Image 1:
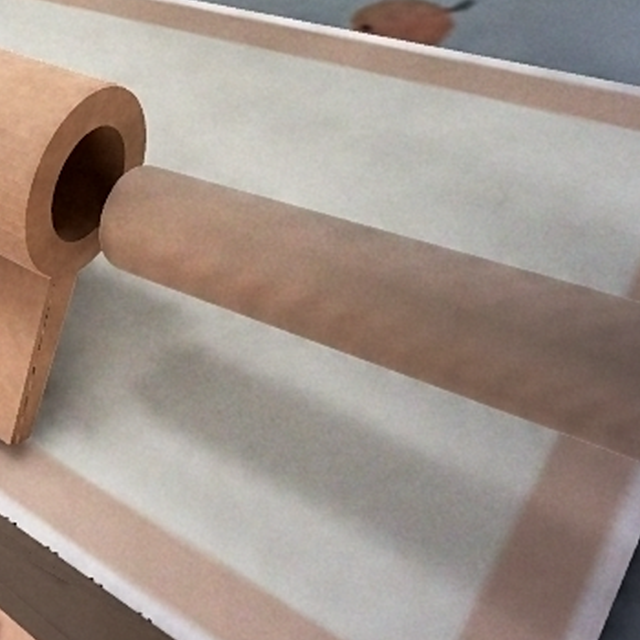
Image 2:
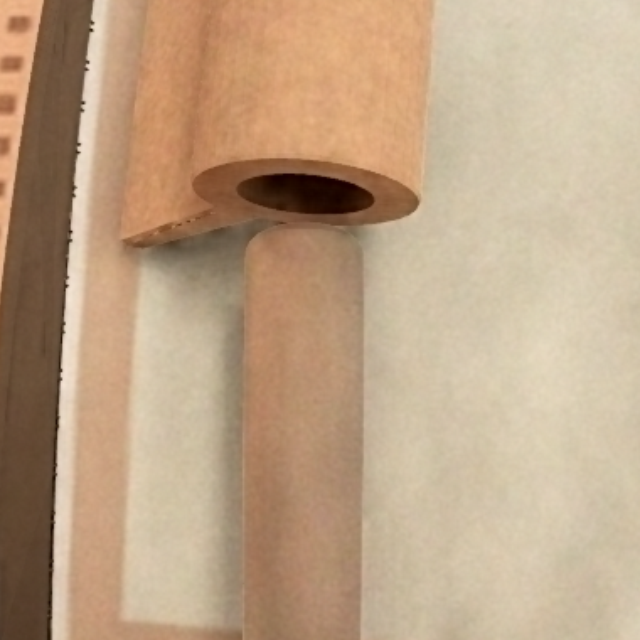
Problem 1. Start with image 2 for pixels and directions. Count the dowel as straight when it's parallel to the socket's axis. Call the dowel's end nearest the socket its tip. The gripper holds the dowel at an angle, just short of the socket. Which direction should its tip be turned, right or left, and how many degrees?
Right, 4 degrees
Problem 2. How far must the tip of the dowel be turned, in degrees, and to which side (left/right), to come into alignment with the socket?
4 degrees, right
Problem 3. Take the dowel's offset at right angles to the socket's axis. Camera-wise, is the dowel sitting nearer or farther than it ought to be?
farther
